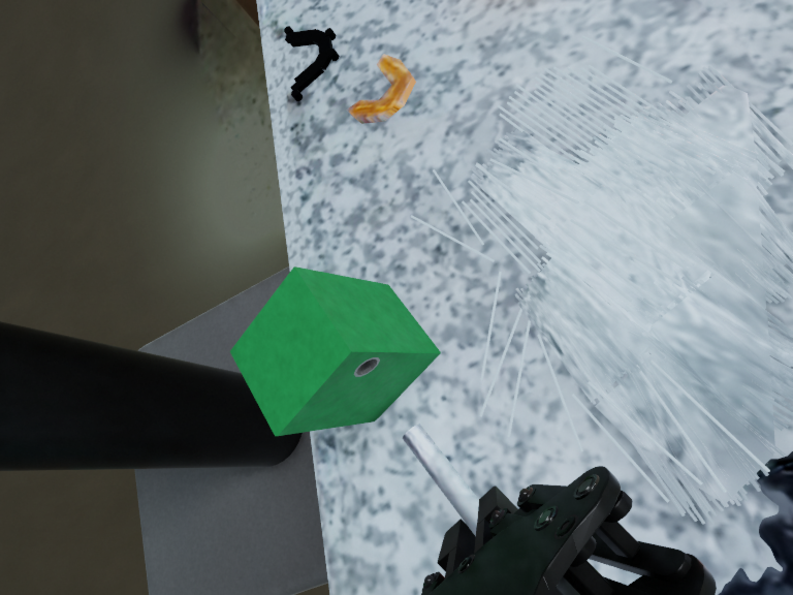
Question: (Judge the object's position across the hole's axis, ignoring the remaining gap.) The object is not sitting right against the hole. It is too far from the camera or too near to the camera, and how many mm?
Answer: Too near to the camera, by 4 mm.
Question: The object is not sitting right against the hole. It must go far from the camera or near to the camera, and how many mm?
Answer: Far from the camera, by 4 mm.
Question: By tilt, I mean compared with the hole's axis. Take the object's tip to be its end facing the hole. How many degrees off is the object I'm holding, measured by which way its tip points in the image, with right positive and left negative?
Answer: -3°
